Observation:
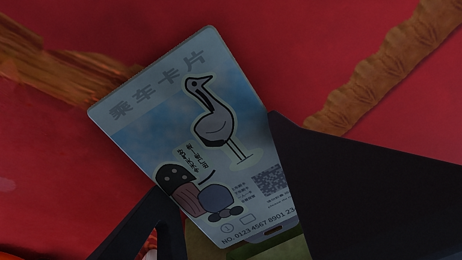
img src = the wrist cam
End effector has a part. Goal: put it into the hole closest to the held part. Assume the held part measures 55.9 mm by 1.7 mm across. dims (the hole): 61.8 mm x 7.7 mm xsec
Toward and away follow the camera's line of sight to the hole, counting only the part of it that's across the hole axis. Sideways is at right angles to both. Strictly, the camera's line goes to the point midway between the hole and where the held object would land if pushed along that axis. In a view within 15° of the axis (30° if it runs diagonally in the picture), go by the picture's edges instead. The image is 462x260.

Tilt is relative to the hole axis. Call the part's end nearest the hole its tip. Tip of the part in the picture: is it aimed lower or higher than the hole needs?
lower
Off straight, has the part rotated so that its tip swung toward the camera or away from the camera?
Toward the camera
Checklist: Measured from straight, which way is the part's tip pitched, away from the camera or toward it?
The tip is pitched 8.1° toward the camera.
